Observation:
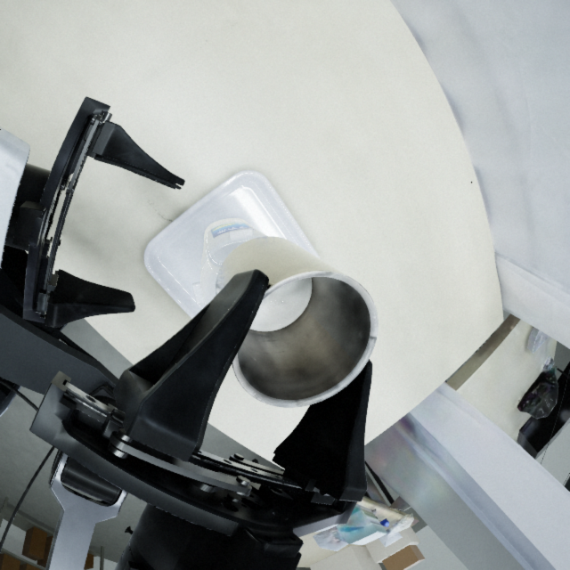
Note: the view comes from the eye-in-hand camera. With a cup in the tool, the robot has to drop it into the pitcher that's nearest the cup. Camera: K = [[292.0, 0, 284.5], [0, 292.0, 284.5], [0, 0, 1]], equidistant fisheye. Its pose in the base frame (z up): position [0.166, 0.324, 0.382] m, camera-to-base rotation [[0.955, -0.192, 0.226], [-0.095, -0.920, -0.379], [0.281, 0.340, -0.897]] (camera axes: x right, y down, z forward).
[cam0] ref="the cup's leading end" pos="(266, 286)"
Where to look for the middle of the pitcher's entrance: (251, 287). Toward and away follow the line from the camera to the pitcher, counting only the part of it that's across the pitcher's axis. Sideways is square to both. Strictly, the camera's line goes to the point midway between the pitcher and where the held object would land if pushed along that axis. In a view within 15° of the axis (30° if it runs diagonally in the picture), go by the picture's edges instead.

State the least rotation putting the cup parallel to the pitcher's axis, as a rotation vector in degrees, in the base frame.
[1, -1, 0]
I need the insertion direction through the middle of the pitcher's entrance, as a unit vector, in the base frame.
[0.00, 0.00, -1.00]
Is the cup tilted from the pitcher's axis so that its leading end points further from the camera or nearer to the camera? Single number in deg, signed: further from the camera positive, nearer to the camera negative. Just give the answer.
0
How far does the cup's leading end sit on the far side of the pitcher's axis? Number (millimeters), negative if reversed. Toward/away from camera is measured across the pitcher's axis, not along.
-7
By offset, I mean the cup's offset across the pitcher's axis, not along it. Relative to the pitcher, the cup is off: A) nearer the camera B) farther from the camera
A
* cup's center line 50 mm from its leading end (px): (289, 318)
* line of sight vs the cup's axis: 24 deg
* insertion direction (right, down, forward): [-0.28, -0.34, 0.90]
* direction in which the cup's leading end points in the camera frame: [-0.30, -0.33, 0.90]
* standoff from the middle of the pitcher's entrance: 29 mm
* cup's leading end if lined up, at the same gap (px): (258, 302)
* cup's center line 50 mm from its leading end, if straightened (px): (288, 319)
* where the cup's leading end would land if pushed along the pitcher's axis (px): (258, 273)
